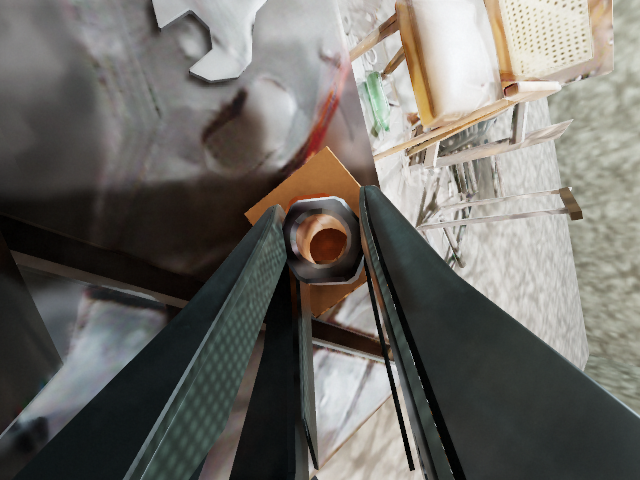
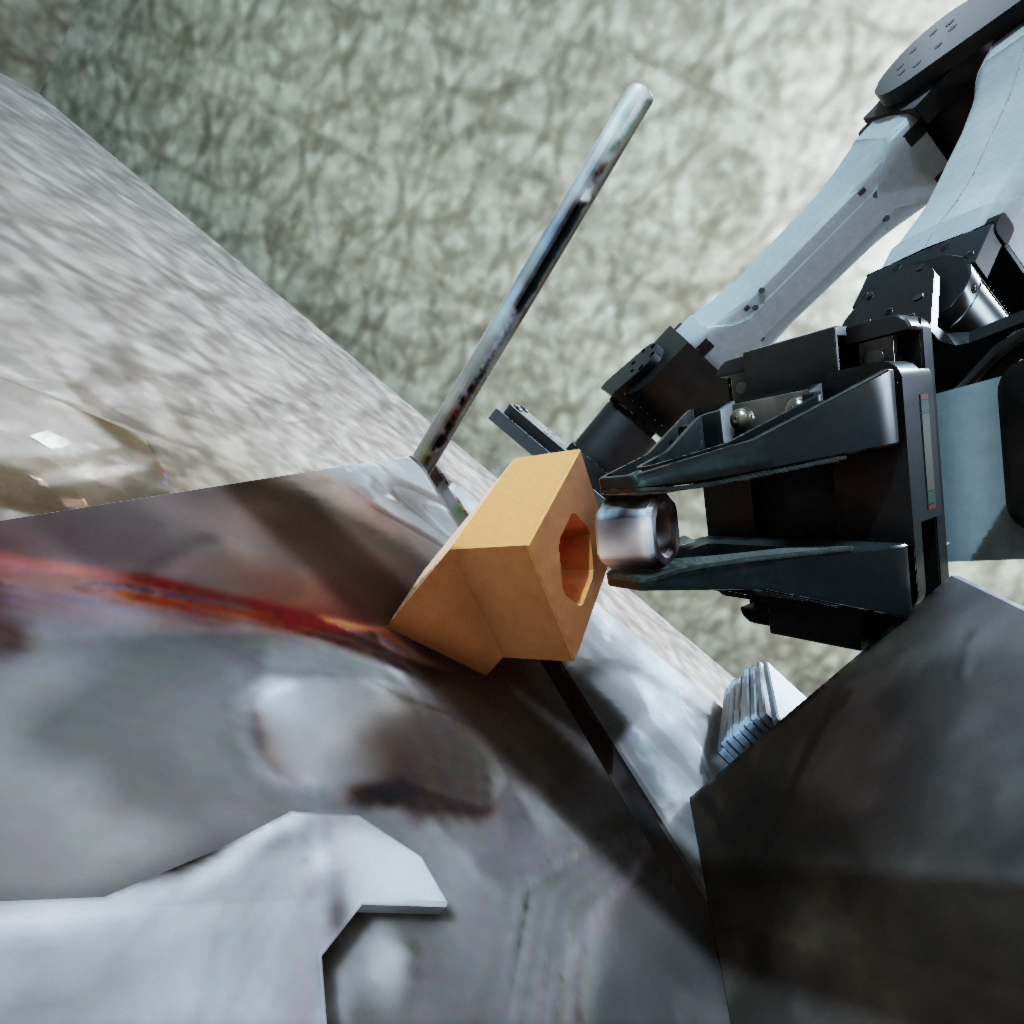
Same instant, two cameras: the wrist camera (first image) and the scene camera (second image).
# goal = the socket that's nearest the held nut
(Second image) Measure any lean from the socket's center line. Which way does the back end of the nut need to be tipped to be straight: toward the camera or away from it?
The back end needs to be tipped away from the camera.

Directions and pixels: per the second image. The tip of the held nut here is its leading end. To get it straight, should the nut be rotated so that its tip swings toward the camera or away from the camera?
Toward the camera

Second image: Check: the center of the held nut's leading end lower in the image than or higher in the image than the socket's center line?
higher

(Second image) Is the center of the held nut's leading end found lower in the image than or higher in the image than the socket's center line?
higher

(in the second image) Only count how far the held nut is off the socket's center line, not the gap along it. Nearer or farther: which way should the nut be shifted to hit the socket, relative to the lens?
Nearer

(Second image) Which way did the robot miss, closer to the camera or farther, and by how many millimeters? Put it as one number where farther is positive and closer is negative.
+8 mm
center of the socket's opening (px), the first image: [313, 227]
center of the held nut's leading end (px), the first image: [331, 249]
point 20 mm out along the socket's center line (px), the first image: [296, 215]
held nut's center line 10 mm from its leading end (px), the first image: [324, 242]
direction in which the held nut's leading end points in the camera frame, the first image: [0.21, 0.22, 0.95]
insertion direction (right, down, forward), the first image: [0.20, 0.09, 0.98]
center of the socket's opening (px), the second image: [577, 559]
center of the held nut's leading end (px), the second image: [611, 532]
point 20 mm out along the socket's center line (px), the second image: [651, 556]
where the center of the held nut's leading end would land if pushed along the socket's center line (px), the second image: [586, 533]
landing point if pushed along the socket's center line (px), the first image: [334, 250]
